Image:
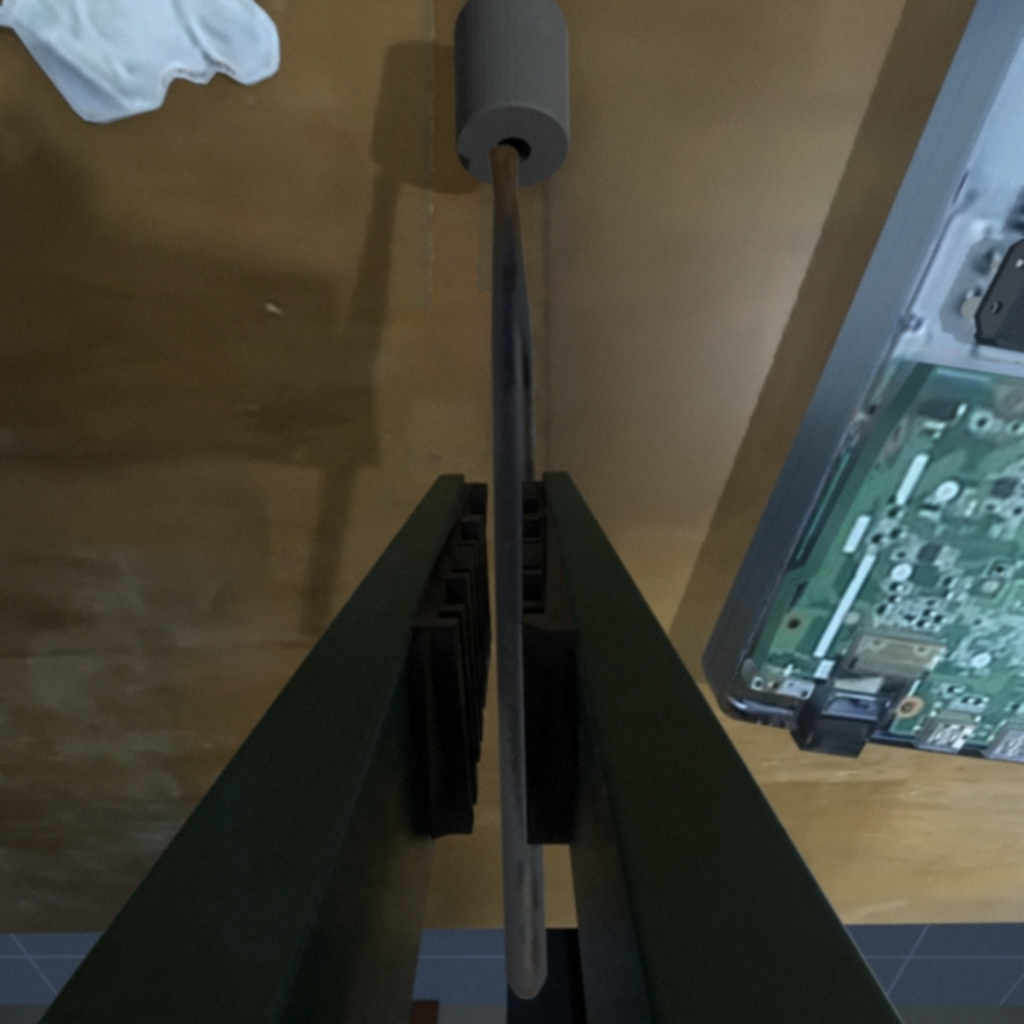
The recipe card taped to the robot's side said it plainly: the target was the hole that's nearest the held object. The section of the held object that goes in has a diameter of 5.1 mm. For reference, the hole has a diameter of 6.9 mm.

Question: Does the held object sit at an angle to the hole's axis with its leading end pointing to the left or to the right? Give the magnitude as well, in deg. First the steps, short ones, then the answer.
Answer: Leading end at x=503, y=155
50 mm back along its center line: x=511, y=454
If it were straight, that would be at x=508, y=453
The difference has a component of 3.1 px to the right
At about 5.89 px/mm, that's 3.1 / 5.89 = 0.5 mm
Its tail end leans asin(0.5 / 50) = 1° that way, so its leading end points to the left
=> 1 deg left
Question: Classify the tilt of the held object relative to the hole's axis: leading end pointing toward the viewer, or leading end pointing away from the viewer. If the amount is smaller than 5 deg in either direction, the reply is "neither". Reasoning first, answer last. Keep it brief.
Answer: Leading end at x=503, y=155
50 mm back along its center line: x=511, y=454
If it were straight, that would be at x=508, y=453
The difference has a component of 0.2 px away from the viewer
At about 0.63 px/mm, that's 0.2 / 0.63 = 0.3 mm
Its tail end leans asin(0.3 / 50) = 0° that way
=> neither
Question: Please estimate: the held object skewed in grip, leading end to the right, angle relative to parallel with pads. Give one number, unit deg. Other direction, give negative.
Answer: 0
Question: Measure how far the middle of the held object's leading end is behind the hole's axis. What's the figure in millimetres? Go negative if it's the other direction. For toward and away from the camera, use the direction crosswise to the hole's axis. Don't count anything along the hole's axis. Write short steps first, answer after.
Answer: Leading end at x=503, y=155, hole at x=512, y=151
Gap along the axis ≈ 6.4 mm
Pushed straight in, it lands at x=502, y=117
Its miss has a component of 34.1 px toward the viewer
Scale that way ≈ 4.34 px/mm
Offset = 34.1 / 4.34 = 7.9 mm
=> -7.9
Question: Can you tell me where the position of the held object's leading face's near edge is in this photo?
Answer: x=502, y=144
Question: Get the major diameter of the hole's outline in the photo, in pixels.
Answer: 37
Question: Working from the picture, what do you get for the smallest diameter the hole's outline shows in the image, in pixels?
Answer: 27
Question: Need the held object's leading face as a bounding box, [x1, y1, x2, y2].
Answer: [487, 144, 518, 166]
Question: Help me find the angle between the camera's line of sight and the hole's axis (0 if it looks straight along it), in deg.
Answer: 54
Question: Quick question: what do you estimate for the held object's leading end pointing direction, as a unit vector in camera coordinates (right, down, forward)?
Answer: [-0.03, -1.00, -0.02]
